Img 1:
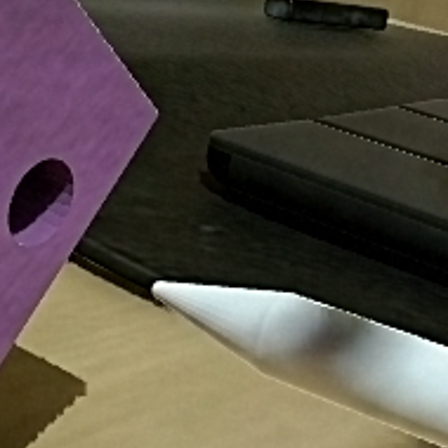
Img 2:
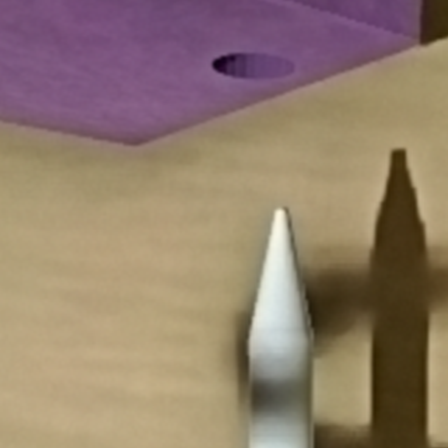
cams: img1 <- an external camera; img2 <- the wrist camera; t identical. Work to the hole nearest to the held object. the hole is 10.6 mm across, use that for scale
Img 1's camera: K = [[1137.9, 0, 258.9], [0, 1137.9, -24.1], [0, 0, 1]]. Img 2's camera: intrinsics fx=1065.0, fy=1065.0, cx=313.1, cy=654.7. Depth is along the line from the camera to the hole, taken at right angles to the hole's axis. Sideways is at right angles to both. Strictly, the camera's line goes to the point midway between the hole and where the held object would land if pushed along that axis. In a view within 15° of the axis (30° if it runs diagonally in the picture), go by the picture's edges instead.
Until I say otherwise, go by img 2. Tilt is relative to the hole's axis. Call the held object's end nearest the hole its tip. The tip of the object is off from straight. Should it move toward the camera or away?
toward
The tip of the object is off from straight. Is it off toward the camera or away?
away
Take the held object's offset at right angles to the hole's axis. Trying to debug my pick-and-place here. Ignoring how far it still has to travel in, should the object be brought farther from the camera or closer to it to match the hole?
Closer
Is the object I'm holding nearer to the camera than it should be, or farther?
It's farther than it should be.
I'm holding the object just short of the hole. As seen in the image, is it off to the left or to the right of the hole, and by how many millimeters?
To the right, 3.8 mm
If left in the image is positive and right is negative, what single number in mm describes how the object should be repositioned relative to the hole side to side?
+3.8 mm
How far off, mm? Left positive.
-3.8 mm
